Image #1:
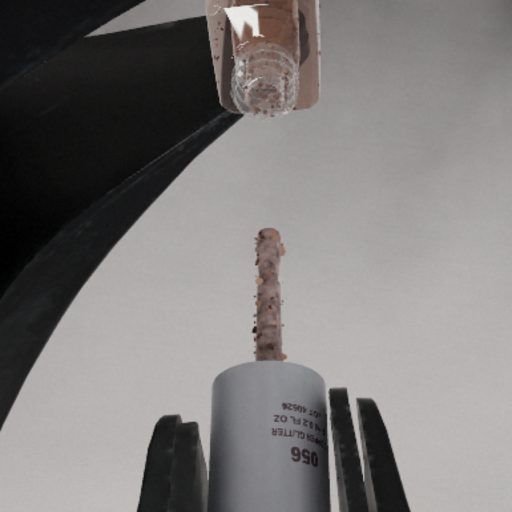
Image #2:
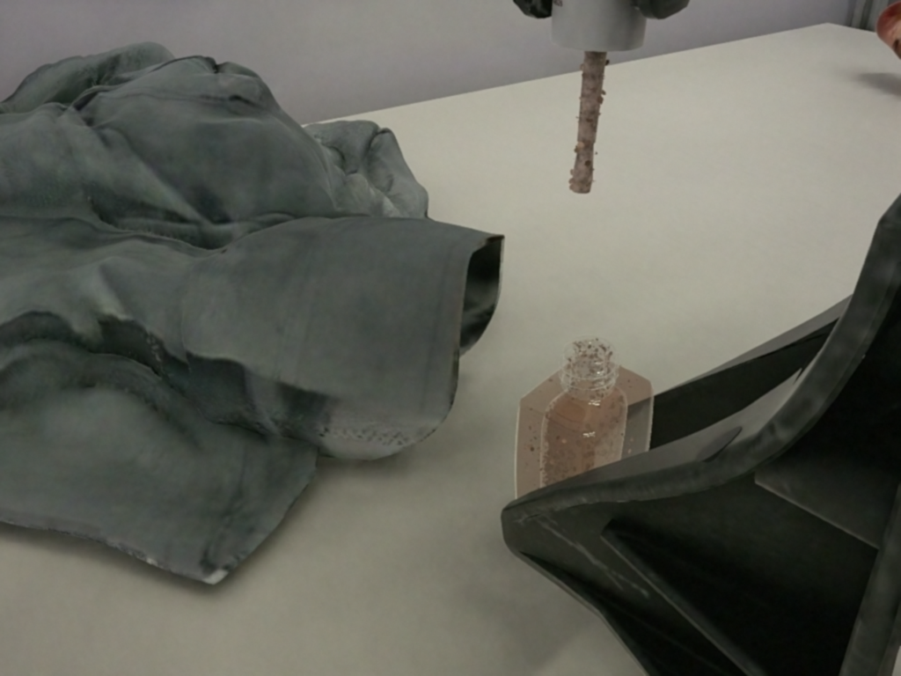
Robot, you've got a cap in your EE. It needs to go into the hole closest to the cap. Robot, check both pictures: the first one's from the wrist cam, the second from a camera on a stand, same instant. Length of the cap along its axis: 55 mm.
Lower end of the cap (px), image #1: (269, 230)
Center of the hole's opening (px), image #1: (264, 99)
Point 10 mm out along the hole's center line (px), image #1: (265, 139)
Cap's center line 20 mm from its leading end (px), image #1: (269, 351)
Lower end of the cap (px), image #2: (579, 193)
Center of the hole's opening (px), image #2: (590, 348)
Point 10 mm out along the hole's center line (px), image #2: (593, 305)
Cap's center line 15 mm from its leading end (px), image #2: (588, 106)
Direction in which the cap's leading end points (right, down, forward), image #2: [-0.02, 0.86, 0.51]
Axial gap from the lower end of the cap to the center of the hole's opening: 35 mm
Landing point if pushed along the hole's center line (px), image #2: (570, 358)
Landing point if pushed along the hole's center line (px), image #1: (267, 75)

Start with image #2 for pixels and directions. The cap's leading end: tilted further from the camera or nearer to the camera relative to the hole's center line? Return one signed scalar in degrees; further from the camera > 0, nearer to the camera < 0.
-3

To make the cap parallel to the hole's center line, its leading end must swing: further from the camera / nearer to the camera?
Further

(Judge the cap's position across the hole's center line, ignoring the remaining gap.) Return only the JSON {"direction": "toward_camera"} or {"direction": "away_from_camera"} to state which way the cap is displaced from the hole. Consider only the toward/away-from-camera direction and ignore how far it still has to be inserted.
{"direction": "toward_camera"}

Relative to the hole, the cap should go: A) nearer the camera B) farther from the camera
B

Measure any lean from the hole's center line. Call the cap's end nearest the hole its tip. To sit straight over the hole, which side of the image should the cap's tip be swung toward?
Right

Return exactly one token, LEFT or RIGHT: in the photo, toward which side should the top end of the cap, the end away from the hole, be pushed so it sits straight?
LEFT
